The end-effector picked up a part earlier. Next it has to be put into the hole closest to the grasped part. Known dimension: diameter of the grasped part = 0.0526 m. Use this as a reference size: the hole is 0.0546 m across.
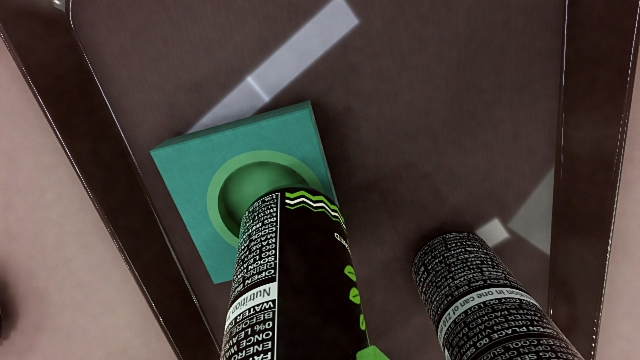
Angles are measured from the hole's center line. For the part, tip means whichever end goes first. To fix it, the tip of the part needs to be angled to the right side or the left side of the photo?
It needs to be angled to the right side.
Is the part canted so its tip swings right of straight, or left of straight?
Left
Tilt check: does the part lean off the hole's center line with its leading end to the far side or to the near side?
near side
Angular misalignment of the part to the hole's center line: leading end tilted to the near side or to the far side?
near side
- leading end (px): [292, 215]
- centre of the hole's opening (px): [266, 207]
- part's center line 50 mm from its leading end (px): [295, 295]
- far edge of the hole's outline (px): [259, 247]
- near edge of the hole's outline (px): [275, 162]
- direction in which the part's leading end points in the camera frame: [-0.08, -0.59, 0.81]
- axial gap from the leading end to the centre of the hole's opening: 8.2 mm
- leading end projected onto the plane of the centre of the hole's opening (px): [293, 208]
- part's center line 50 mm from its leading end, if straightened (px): [285, 275]
